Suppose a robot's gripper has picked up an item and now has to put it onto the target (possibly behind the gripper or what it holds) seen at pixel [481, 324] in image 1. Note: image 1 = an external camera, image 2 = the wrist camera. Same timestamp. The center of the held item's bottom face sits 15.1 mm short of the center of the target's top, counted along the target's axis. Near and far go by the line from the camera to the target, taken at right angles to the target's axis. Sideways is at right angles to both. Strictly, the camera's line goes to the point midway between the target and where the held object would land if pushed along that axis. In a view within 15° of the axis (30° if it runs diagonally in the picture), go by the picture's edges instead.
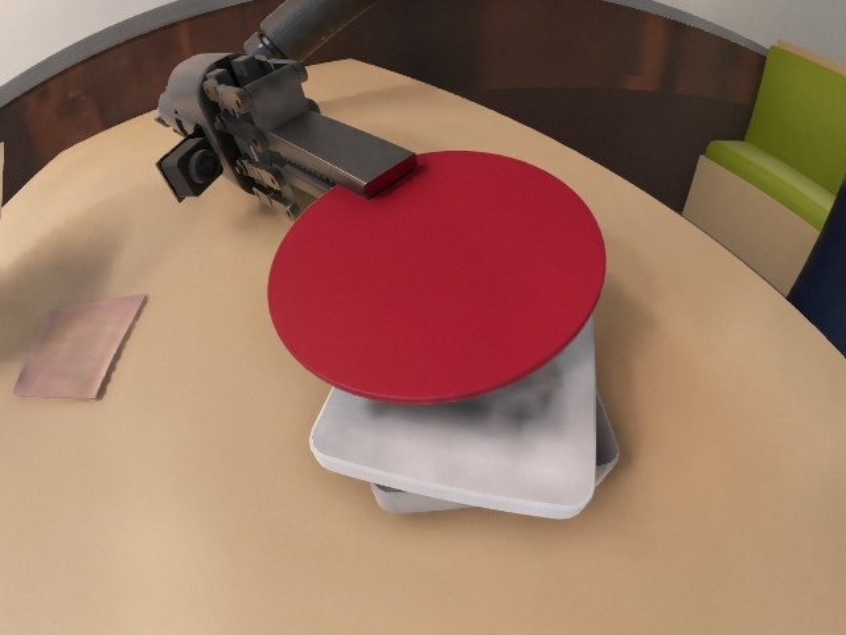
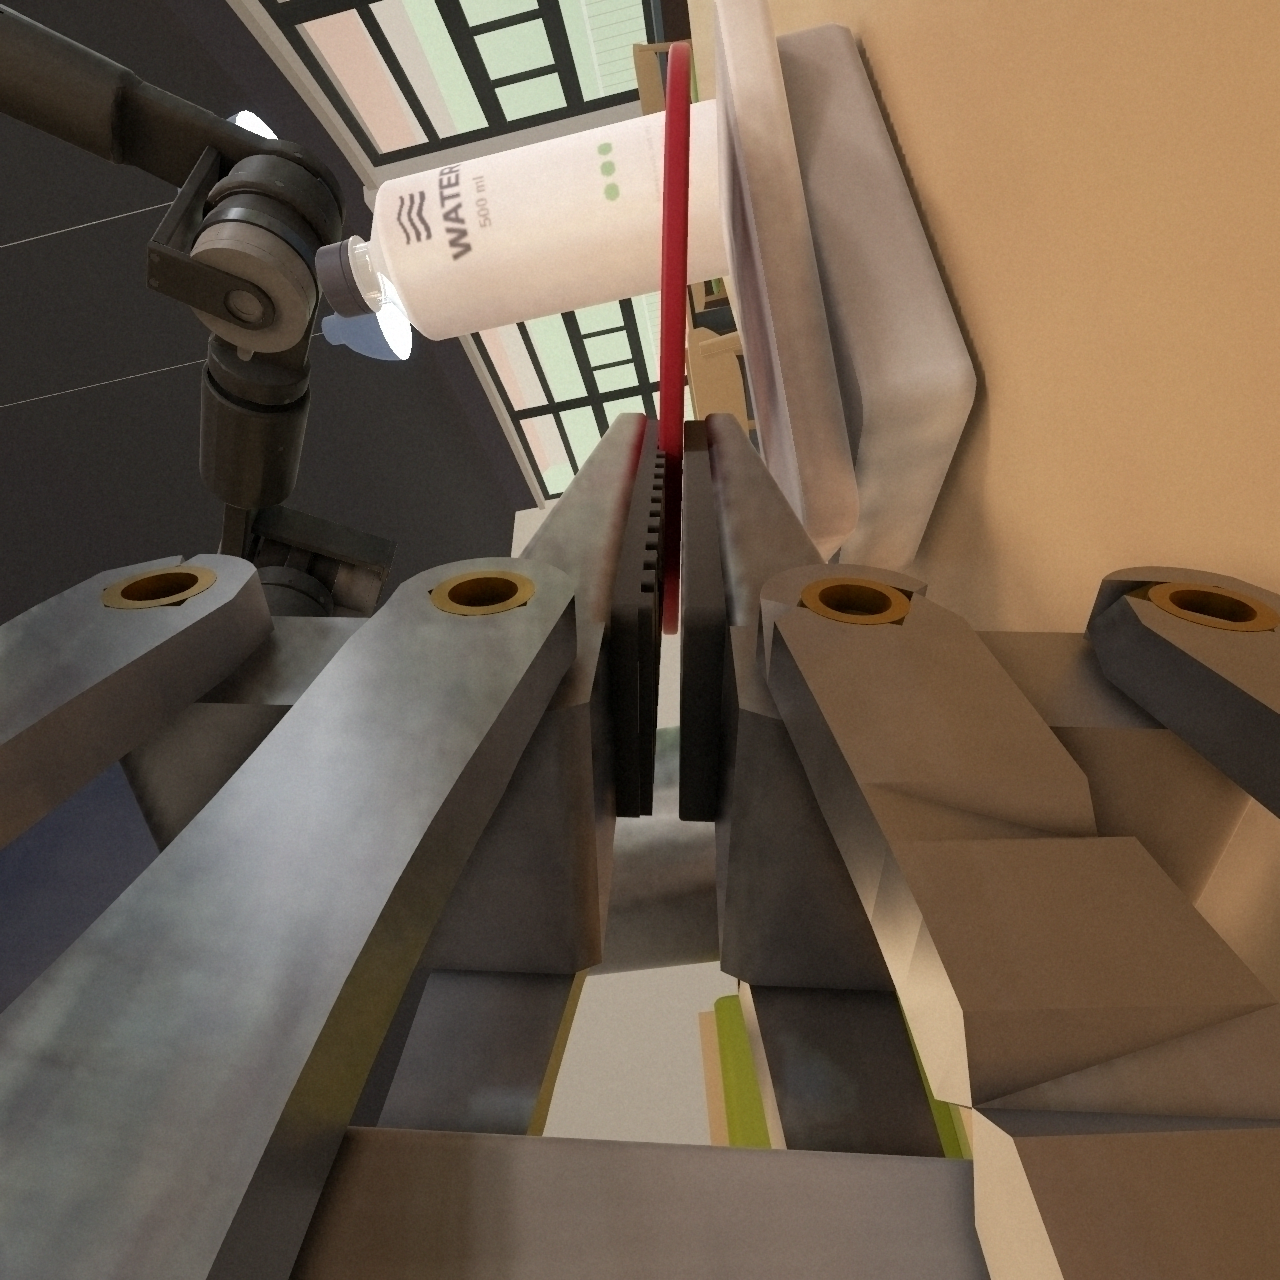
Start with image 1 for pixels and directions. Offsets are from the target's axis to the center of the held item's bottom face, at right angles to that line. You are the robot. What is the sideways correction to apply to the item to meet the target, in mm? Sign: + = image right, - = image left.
+14.0 mm
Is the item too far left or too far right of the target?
left
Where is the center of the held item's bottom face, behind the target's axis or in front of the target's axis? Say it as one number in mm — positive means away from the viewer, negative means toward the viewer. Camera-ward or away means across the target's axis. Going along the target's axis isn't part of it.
14.5
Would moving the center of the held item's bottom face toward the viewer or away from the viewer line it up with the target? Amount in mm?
14.5 mm toward
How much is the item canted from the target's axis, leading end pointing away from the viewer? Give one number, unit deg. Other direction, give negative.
9
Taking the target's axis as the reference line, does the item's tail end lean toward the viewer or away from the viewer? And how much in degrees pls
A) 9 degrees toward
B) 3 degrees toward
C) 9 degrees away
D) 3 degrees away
A
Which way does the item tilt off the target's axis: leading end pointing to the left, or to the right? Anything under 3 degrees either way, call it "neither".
Right
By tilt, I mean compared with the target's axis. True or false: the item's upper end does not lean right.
true
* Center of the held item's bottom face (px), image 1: (430, 245)
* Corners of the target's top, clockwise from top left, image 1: (415, 223), (587, 246), (596, 514), (297, 451)
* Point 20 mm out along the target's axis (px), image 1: (486, 264)
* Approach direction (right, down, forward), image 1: [0.04, 0.72, 0.69]
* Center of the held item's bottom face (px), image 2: (683, 376)
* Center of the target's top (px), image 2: (754, 337)
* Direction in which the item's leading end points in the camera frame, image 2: [1.00, 0.02, -0.05]
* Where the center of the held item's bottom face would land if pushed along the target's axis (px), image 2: (768, 358)
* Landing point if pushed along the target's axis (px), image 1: (431, 288)
